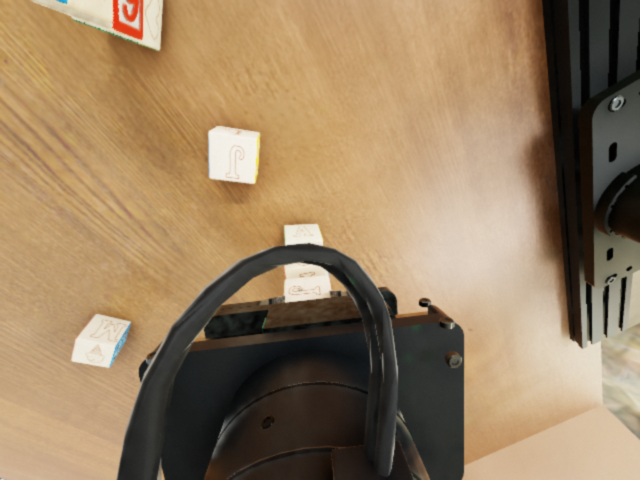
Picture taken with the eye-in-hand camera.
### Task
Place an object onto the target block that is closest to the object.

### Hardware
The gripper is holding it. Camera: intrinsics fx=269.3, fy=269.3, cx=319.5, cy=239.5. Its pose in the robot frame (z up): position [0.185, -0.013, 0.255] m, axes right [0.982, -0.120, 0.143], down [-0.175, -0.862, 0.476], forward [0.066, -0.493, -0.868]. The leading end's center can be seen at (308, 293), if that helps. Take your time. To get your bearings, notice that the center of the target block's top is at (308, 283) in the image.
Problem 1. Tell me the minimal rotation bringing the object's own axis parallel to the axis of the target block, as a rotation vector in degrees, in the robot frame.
[0, 4, 0]
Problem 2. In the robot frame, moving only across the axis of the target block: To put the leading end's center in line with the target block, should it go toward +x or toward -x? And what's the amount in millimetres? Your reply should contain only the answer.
+x, 1.4 mm
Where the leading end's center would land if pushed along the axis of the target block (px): (308, 290)
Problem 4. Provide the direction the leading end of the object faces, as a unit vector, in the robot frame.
[0.06, 0.00, -1.00]
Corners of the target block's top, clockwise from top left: (283, 270), (327, 262), (331, 295), (291, 303)
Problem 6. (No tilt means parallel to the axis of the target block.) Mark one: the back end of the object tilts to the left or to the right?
left
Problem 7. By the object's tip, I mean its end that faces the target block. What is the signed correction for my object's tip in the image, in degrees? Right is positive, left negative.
-4°
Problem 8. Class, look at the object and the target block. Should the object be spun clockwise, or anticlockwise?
anticlockwise
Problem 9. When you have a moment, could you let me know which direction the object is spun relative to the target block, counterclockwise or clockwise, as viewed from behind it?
Clockwise
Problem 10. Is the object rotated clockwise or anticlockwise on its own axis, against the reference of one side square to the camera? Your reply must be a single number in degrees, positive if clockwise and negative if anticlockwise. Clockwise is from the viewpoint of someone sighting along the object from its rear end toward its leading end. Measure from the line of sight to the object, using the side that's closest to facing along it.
-2
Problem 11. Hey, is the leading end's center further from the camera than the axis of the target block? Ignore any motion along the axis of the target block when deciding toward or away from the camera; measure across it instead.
Yes
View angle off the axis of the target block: 38°
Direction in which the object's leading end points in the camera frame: [-0.08, -0.49, 0.87]
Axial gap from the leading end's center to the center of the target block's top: 2.7 mm
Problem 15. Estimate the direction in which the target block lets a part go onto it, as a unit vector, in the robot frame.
[0.00, 0.00, -1.00]
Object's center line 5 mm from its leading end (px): (308, 298)
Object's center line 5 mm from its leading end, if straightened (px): (309, 297)
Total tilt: 4°
